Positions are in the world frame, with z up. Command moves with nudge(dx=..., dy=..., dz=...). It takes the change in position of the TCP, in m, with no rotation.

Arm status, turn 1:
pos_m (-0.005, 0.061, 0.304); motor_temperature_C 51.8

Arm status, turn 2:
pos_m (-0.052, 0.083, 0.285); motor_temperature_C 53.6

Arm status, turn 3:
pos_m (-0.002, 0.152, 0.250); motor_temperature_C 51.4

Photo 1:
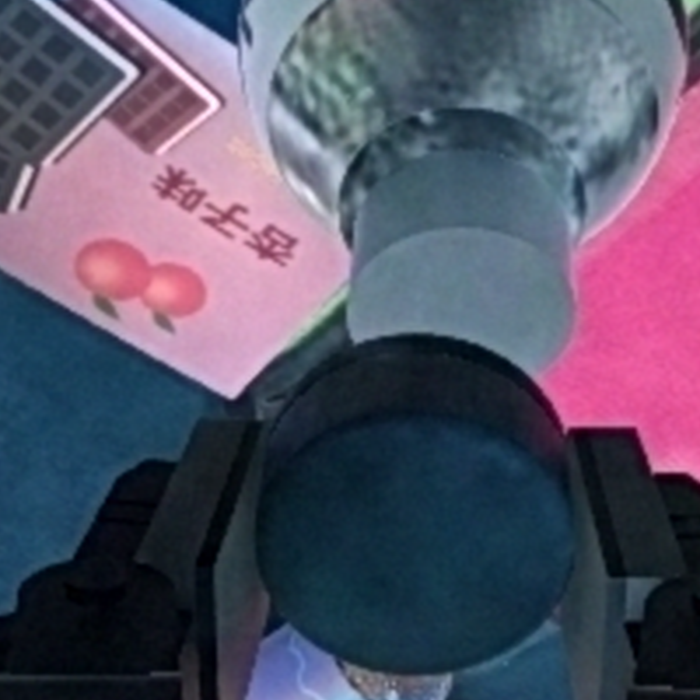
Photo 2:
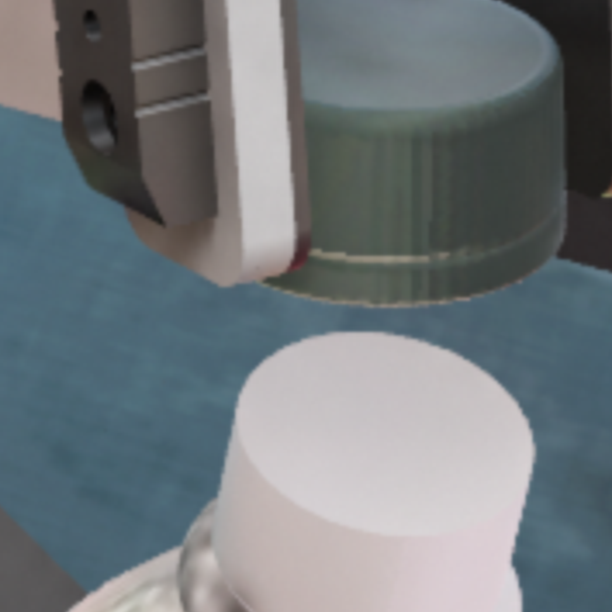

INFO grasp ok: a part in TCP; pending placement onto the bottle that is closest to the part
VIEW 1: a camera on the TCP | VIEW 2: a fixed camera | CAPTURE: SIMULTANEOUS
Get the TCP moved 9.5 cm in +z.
nudge(dx=0.000, dy=0.000, dz=0.095)
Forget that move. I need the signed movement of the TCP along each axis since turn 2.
(0.050, 0.069, -0.035)
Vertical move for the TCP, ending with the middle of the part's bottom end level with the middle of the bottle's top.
nudge(dx=0.000, dy=0.000, dz=-0.024)
